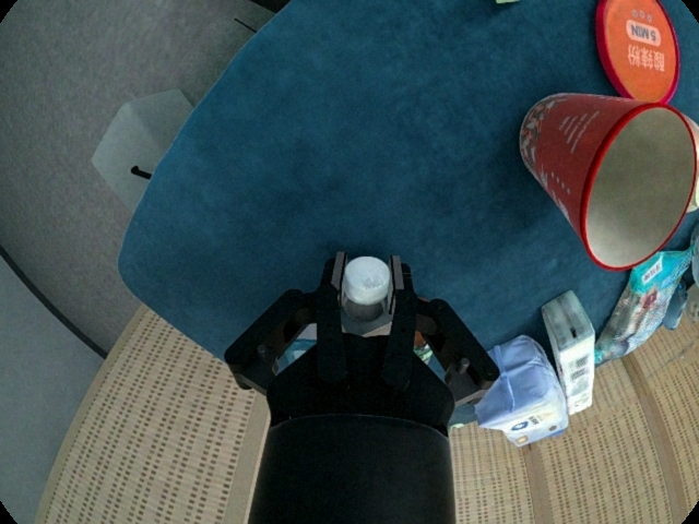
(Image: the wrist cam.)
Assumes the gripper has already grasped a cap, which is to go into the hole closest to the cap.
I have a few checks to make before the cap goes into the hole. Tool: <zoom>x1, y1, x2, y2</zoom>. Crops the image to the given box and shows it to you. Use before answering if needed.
<zoom>300, 230, 410, 340</zoom>
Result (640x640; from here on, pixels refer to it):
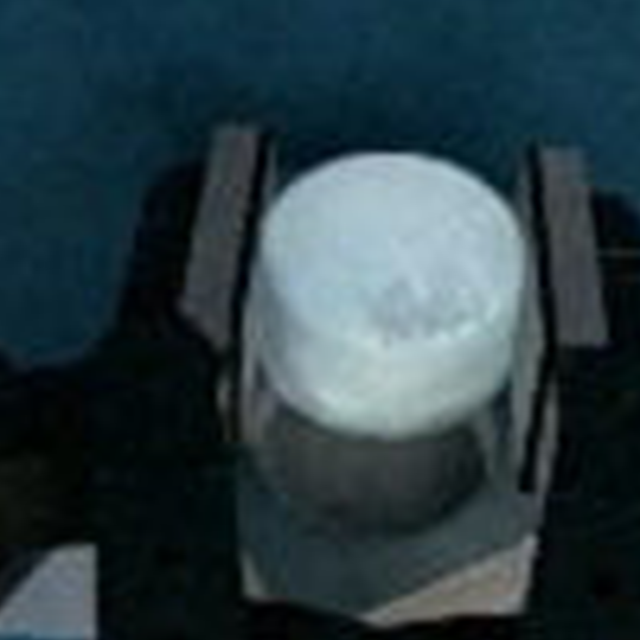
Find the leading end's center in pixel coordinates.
(385, 335)
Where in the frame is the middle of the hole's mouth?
(374, 431)
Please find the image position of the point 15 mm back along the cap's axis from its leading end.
(392, 250)
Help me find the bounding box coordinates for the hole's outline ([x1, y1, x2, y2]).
[252, 331, 495, 538]
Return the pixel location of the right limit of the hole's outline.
(495, 444)
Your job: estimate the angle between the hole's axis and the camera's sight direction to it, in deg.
32 deg
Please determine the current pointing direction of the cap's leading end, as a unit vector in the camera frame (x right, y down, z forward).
[-0.01, 0.70, 0.71]
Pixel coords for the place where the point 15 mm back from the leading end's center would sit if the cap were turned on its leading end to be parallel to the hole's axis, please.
(393, 258)
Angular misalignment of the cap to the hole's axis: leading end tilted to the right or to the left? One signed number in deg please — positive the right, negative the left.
1
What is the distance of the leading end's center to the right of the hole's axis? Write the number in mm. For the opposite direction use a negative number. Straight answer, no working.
0.1
